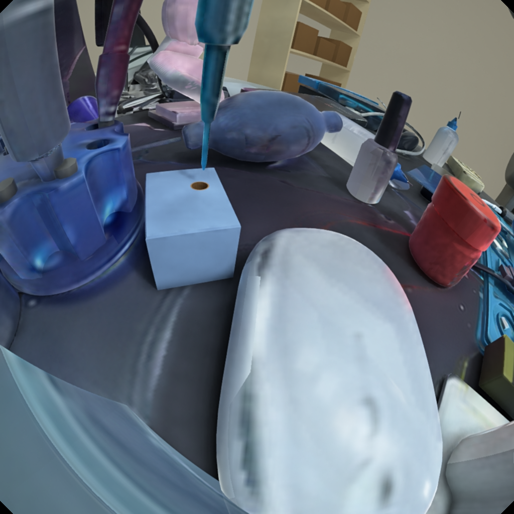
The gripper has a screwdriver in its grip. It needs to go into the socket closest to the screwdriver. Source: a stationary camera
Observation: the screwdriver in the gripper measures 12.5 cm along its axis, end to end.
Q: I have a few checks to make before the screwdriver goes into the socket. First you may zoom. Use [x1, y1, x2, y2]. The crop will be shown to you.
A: [160, 100, 270, 210]
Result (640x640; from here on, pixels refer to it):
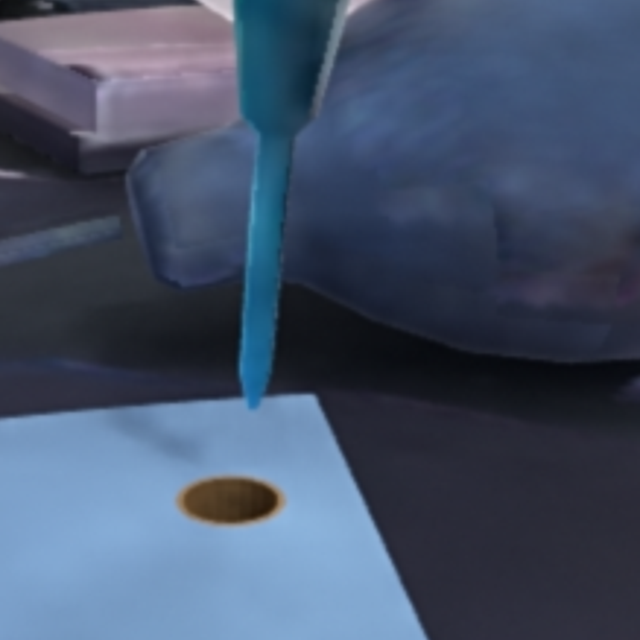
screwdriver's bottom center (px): (253, 407)
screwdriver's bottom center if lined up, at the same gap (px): (233, 421)
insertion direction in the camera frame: [-0.17, 0.67, 0.72]
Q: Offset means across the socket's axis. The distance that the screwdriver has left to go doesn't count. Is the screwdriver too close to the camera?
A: No.
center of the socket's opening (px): (230, 500)
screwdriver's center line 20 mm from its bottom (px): (279, 93)
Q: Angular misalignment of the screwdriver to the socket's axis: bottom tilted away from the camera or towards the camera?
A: away
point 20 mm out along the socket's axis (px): (247, 184)
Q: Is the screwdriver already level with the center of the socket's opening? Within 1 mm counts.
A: no
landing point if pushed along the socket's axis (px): (249, 485)
